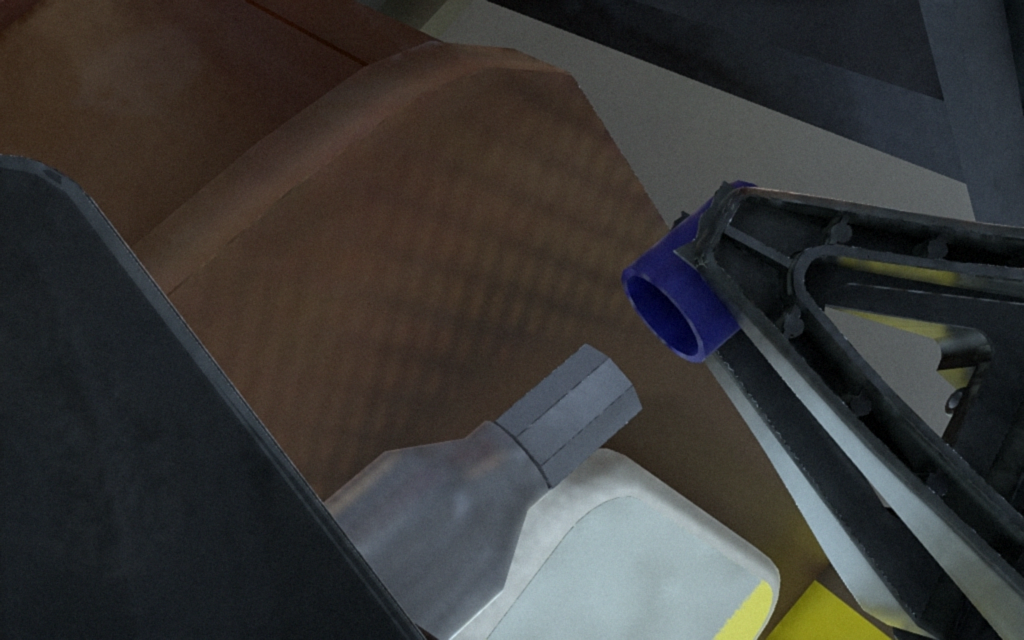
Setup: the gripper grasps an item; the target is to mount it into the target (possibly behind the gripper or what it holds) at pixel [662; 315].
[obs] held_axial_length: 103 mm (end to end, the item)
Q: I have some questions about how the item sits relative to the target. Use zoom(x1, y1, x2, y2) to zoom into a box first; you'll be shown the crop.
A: zoom(340, 170, 810, 640)
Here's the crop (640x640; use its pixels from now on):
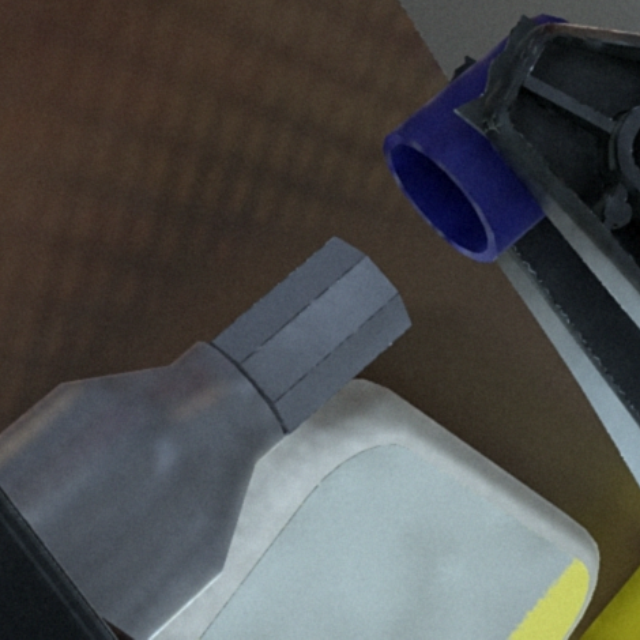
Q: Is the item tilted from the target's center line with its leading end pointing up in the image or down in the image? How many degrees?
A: Up, 1°
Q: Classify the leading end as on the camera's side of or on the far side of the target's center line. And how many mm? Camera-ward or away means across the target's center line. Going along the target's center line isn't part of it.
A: Far side, 4.9 mm
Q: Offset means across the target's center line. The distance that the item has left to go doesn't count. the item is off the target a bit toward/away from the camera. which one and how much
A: away, 4.9 mm
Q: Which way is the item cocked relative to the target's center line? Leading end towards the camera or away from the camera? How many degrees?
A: Away, 4°
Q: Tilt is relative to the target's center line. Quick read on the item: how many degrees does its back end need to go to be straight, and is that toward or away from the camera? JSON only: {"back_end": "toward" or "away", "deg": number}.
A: {"back_end": "away", "deg": 4}
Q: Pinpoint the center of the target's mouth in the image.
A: (438, 198)
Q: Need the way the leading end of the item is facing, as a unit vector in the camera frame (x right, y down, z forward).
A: [0.74, -0.61, 0.28]
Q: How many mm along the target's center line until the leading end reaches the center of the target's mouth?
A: 11.2 mm
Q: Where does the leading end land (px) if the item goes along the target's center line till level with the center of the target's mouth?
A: (441, 222)
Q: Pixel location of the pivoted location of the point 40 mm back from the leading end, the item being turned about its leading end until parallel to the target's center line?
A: (84, 521)
